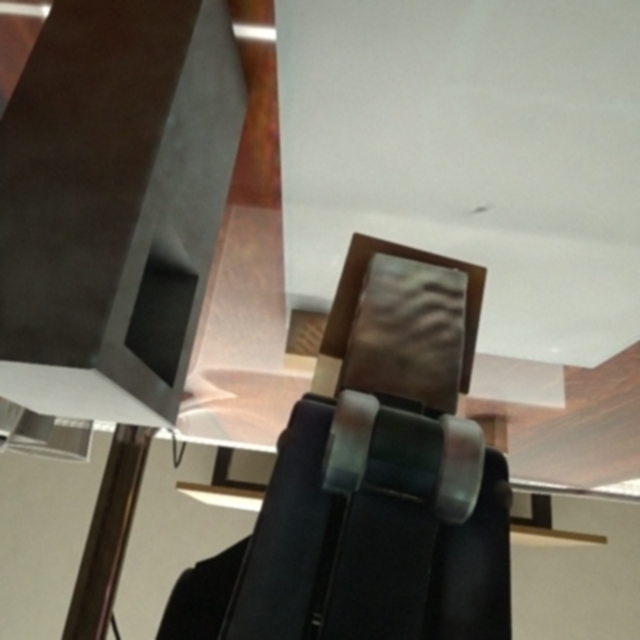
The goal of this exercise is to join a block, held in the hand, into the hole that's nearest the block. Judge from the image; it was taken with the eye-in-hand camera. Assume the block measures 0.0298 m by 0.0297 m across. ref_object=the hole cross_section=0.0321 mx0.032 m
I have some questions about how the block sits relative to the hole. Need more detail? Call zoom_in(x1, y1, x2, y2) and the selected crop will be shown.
zoom_in(10, 70, 370, 430)
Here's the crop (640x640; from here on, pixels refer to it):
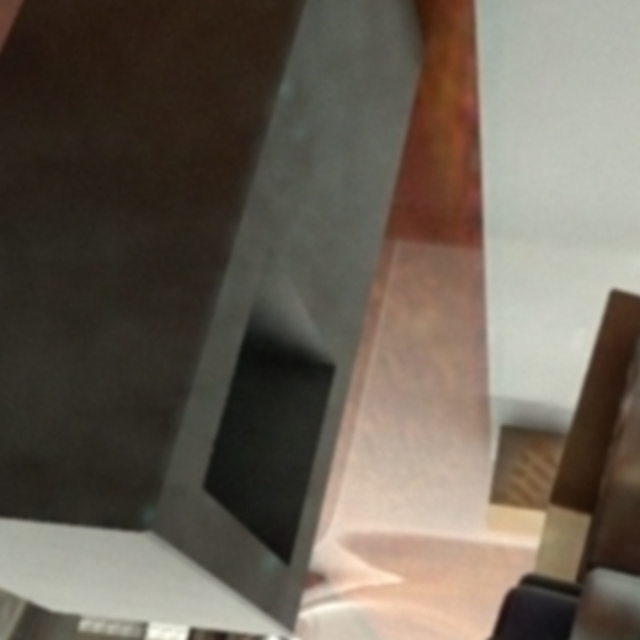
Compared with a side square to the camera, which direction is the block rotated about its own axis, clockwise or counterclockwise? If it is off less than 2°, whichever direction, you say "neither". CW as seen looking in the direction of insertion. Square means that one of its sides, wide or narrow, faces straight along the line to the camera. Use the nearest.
Clockwise
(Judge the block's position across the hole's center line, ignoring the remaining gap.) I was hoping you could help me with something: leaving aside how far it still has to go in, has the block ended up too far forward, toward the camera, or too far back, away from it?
back
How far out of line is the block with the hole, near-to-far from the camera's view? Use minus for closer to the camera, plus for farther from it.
+1.7 mm
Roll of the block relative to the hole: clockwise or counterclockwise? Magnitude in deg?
4° clockwise
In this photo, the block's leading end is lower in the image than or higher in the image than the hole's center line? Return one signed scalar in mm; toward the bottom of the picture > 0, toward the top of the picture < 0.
0.1
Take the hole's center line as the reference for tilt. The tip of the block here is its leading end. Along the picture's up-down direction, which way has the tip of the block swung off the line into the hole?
Upward
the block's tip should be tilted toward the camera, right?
no
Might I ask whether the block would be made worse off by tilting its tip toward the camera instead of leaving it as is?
Yes
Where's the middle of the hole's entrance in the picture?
(280, 416)
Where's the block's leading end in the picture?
(568, 443)
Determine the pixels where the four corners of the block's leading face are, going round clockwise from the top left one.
(611, 285), (583, 400), (530, 585), (547, 502)
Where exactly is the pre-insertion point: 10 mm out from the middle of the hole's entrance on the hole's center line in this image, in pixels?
(354, 423)
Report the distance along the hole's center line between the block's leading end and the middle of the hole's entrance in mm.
37.9 mm
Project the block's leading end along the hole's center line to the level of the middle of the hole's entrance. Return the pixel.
(284, 417)
